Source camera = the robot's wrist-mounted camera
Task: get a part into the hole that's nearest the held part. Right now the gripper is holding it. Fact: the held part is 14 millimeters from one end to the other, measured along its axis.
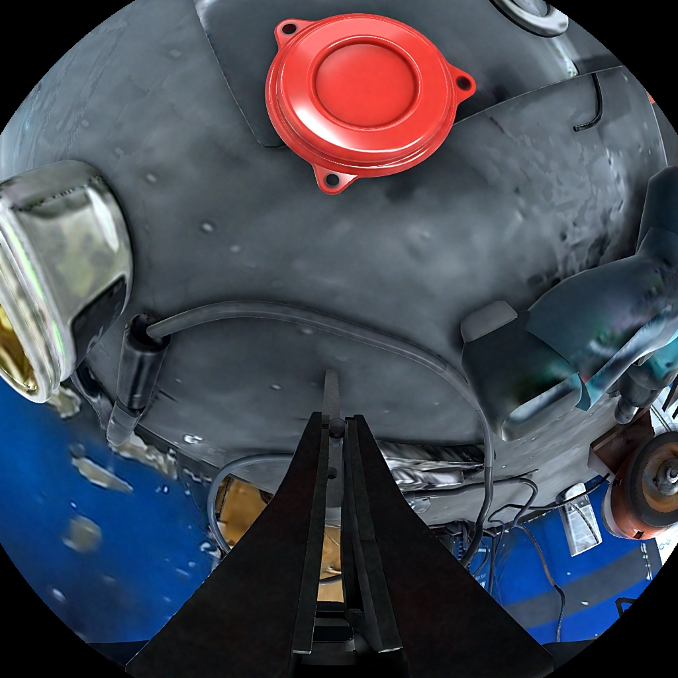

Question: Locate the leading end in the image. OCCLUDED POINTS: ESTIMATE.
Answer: [335, 443]

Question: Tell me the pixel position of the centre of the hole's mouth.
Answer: [331, 472]

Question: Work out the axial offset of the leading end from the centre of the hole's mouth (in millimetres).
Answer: 26.0

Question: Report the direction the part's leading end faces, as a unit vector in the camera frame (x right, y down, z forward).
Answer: [-0.04, 0.74, 0.68]

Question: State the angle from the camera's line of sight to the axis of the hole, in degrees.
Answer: 24

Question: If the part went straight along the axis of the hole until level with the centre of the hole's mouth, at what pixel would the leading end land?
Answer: [332, 472]

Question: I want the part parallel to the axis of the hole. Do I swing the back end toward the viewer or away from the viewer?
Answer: away

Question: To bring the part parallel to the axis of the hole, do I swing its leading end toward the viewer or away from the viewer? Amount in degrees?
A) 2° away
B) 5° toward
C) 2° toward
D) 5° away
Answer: B
